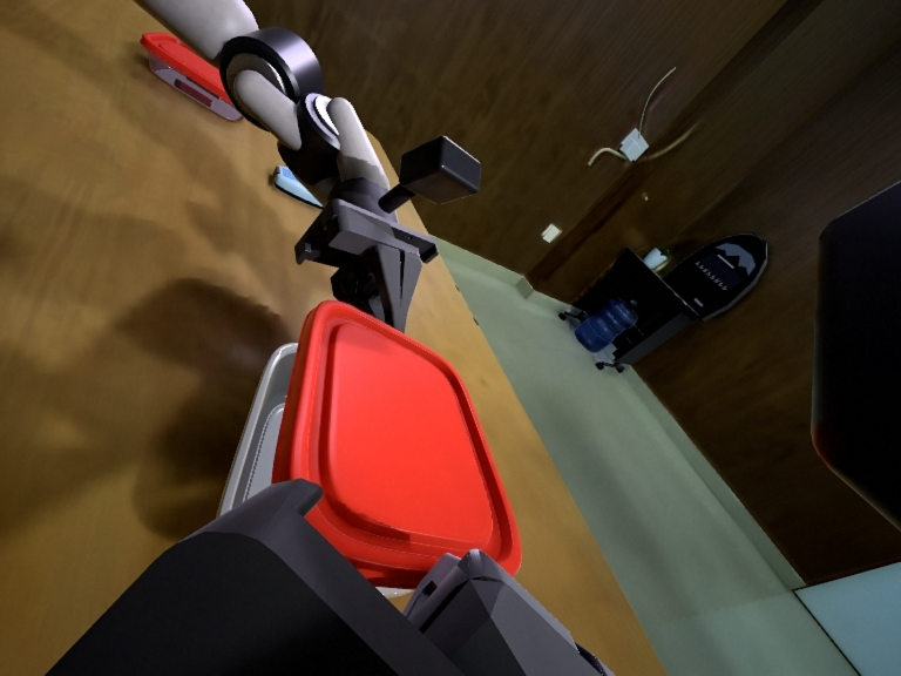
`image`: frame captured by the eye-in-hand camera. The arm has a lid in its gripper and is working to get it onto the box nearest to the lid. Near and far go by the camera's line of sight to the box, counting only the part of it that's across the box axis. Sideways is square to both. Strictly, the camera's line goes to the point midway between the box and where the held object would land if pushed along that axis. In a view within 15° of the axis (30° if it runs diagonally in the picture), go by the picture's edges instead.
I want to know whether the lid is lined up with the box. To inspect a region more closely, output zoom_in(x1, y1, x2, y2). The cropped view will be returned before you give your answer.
zoom_in(70, 146, 600, 676)
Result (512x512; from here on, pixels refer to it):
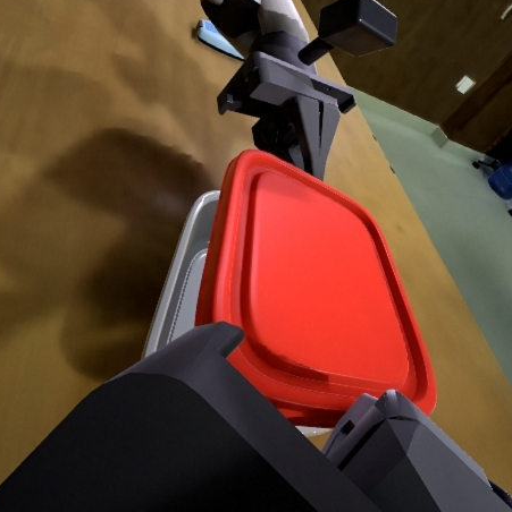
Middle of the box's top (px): (270, 291)
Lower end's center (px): (320, 266)
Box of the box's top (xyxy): [114, 178, 360, 438]
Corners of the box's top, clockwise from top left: (199, 178), (338, 227), (360, 434), (114, 438)
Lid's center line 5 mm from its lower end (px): (325, 260)
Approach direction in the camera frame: [-0.60, 0.64, 0.49]
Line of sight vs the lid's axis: 56.2°
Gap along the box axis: 50.8 mm
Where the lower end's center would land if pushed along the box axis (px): (277, 308)
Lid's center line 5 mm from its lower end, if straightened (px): (325, 261)
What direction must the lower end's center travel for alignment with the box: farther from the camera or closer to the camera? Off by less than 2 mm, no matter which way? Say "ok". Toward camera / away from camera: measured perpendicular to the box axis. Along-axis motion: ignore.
Farther
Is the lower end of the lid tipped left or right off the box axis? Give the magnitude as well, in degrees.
Left, 0.1°
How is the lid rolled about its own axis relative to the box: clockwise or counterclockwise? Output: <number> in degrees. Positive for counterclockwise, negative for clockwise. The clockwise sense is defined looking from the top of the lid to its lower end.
-1.1
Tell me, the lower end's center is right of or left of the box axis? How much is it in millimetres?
Right, 10.2 mm
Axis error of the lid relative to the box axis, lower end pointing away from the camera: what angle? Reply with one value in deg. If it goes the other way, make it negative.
-10.6
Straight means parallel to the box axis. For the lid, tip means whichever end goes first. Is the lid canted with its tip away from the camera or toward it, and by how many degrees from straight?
Tip toward the camera, 10.6°
